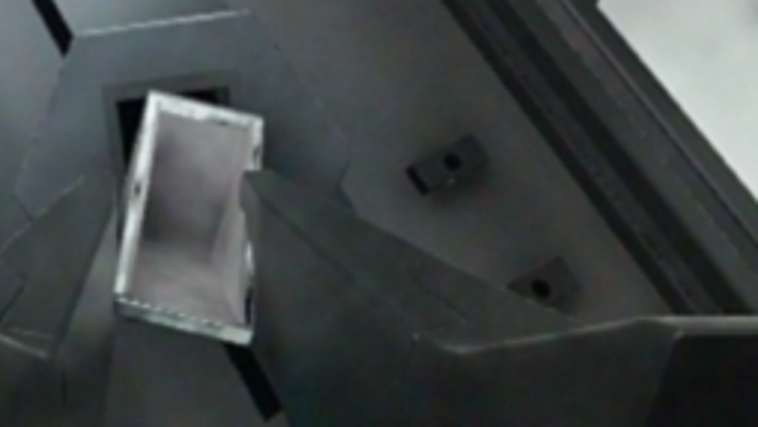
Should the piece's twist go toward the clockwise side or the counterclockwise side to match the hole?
counterclockwise

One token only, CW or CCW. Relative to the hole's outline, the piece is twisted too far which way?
CW

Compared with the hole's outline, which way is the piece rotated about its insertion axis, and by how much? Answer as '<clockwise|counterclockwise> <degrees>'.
clockwise 22

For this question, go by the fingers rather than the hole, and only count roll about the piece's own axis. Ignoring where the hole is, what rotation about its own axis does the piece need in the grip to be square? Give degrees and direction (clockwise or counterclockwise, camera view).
15° counterclockwise

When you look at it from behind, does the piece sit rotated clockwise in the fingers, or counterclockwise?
clockwise

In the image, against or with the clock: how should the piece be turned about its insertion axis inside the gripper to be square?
against the clock
